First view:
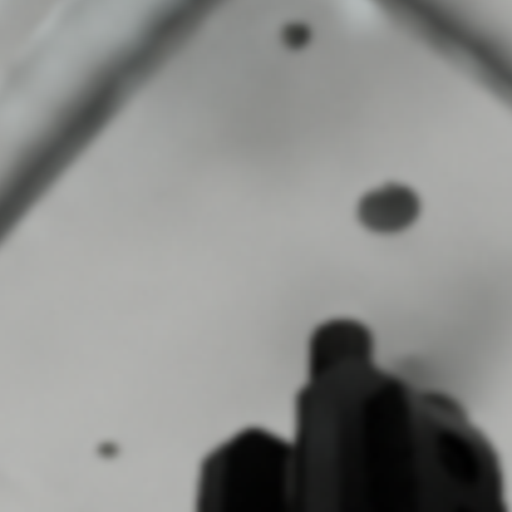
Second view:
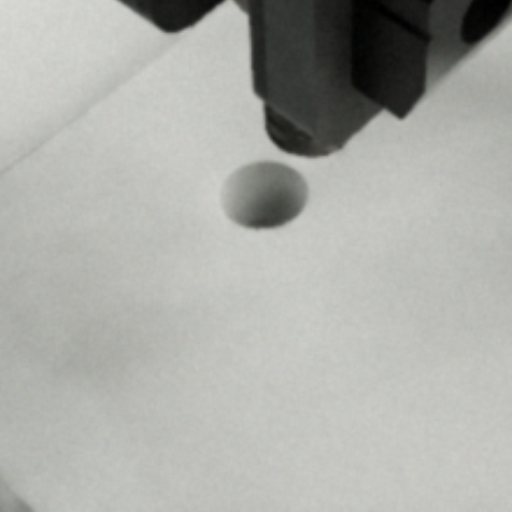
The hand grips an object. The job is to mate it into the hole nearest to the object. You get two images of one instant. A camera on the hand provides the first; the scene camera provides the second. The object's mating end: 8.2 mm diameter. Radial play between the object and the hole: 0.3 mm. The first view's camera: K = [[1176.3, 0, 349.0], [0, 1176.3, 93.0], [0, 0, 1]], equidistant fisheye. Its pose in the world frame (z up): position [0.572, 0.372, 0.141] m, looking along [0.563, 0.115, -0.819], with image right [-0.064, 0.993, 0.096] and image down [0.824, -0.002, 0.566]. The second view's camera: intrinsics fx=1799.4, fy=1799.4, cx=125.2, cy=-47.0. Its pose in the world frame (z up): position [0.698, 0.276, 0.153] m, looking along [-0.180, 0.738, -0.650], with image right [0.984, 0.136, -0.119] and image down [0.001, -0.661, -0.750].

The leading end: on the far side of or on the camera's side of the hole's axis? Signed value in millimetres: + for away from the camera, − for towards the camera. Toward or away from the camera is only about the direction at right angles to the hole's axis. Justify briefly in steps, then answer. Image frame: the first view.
The first view: leading end at (341, 337), hole at (388, 209)
The second view: leading end at (310, 125), hole at (262, 193)
Let g be the gap along the axis, d the offset away from the first view's camera, and s the offset to the right in the first view
s ≈ -9.2 mm
In the first view it looks 15.7 mm out along the axis: 0.66 g + 0.75 d + 0.03 s = 15.7
In the second view it looks 5.0 mm across the axis (right is positive): 1.0 d - 0.03 s = 5.0
Solving: g = 18.8 mm, d = 4.7 mm
Final answer: 4.7
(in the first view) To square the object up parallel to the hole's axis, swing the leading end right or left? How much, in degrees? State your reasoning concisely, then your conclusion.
Leading end at (341, 337)
10 mm back along its center line: (340, 395)
If it were straight, that would be at (348, 394)
The difference has a component of 7.7 px left
At about 7.9 px/mm, that's 7.7 / 7.9 = 1.0 mm
Its rear end leans asin(1.0 / 10) = 6° that way, so its leading end points right
Final answer: left, 6°
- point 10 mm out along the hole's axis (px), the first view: (397, 256)
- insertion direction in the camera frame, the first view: [-0.10, -0.57, 0.82]
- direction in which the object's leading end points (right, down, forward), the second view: [0.11, 0.68, 0.72]
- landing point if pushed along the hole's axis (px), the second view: (320, 259)
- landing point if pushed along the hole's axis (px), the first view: (329, 243)
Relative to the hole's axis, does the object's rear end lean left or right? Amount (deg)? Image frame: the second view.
0°
